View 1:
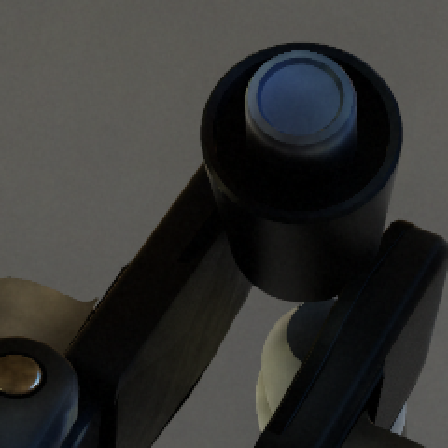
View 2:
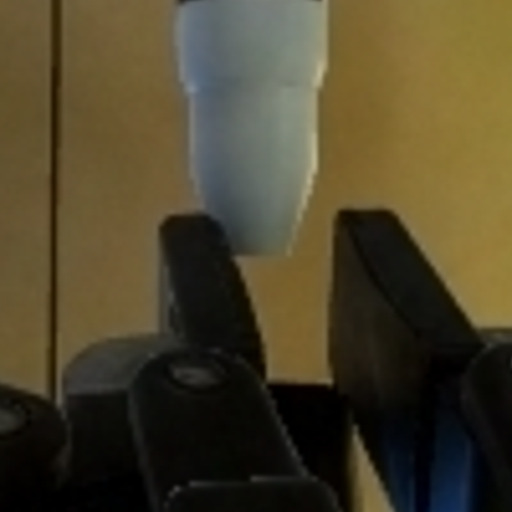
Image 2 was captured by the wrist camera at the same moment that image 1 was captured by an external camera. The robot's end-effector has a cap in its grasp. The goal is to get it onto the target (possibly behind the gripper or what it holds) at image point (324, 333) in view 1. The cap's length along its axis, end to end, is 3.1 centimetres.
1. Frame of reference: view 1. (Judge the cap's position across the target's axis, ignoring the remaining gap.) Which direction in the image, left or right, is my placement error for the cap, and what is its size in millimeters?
Left, 1.0 mm

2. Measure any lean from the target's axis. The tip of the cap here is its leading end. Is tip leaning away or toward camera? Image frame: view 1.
toward

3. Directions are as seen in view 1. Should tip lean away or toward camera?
away

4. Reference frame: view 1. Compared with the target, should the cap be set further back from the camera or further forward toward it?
Further forward

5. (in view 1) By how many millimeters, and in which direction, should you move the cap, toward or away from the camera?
5.6 mm toward the camera

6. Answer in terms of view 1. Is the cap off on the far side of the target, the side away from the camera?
Yes

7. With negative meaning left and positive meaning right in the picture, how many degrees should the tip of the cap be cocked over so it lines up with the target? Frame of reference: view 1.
2°

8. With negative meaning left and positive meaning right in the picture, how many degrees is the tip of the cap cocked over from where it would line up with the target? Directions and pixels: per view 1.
-2°

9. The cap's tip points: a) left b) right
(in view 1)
a
